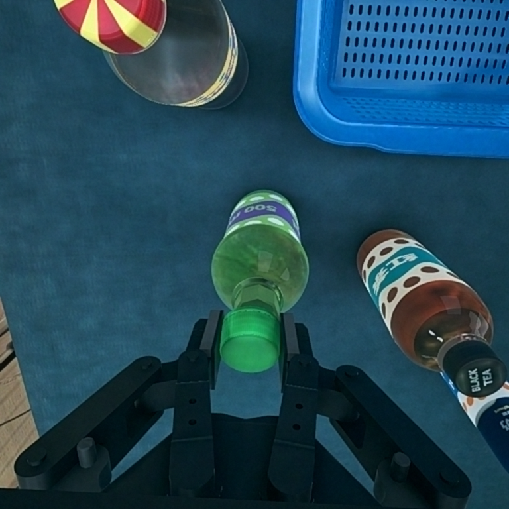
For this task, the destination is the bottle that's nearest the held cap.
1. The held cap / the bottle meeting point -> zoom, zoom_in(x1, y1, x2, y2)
zoom_in(210, 280, 310, 380)
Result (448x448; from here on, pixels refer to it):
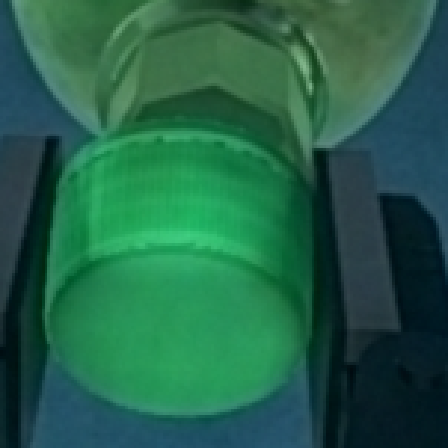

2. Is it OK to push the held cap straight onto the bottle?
No. Tilt the held cap's rear end 14° to the near side, pivoting on its leading end. Move the held cap 2.0 mm right and 3.7 mm to the near side. Then guide it straight on.
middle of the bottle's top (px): [205, 168]
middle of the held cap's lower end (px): [184, 212]
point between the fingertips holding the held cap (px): [182, 239]
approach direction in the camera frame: [0.05, -0.35, 0.93]
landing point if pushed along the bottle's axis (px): [186, 193]
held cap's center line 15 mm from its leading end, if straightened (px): [177, 286]
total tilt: 14°
